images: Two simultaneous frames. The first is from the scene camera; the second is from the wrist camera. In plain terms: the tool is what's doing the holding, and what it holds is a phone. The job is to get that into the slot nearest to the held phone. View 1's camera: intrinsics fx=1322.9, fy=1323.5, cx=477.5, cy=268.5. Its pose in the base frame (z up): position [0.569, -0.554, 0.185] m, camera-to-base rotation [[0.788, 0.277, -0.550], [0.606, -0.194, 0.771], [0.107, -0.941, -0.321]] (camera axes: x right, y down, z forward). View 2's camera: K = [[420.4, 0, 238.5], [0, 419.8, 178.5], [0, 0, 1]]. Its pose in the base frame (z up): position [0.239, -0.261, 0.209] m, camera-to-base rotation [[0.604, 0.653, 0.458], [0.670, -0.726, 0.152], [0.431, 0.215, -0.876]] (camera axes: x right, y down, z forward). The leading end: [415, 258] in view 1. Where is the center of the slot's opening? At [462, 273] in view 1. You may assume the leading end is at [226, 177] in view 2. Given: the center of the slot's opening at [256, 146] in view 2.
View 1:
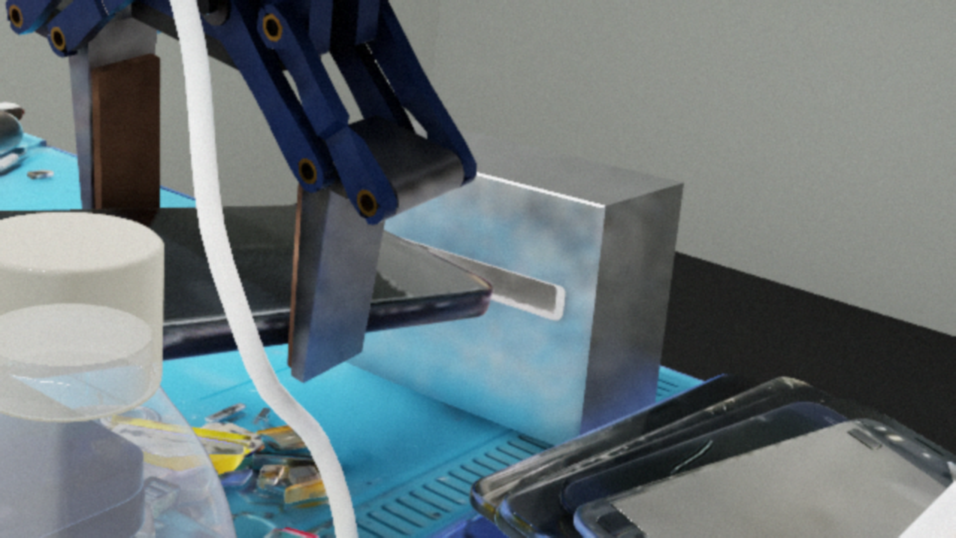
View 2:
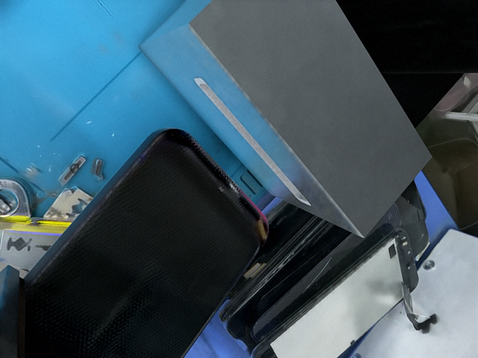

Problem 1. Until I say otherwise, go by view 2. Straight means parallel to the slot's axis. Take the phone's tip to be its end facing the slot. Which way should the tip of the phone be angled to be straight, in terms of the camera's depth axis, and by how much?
Toward the camera, 8°
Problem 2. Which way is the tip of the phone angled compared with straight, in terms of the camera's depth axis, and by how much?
Away from the camera, 8°
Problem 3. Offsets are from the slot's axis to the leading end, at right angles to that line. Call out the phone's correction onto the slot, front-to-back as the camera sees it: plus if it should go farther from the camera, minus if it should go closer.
+9 mm
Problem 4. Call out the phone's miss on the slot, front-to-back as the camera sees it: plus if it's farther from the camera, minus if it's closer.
-9 mm
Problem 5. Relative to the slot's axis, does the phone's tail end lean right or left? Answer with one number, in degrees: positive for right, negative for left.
+5
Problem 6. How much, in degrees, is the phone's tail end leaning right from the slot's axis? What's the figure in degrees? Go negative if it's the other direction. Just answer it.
+5
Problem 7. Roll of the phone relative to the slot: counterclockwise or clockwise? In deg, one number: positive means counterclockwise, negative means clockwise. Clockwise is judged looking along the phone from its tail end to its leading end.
-8
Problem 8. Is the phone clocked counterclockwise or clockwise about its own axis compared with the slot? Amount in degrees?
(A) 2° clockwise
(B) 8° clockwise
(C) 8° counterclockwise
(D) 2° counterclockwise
B
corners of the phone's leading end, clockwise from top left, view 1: [349, 210], [494, 282], [485, 309], [342, 236]
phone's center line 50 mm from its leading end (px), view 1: [310, 265]
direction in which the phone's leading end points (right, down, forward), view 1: [0.57, -0.05, 0.82]
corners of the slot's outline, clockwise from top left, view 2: [197, 84], [206, 83], [308, 202], [296, 197]
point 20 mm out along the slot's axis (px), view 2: [226, 178]
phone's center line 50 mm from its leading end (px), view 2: [151, 273]
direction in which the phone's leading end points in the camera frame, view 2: [0.59, -0.76, 0.28]
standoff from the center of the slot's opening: 21 mm
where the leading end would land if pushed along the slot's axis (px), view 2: [259, 142]
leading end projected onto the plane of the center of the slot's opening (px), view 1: [454, 246]
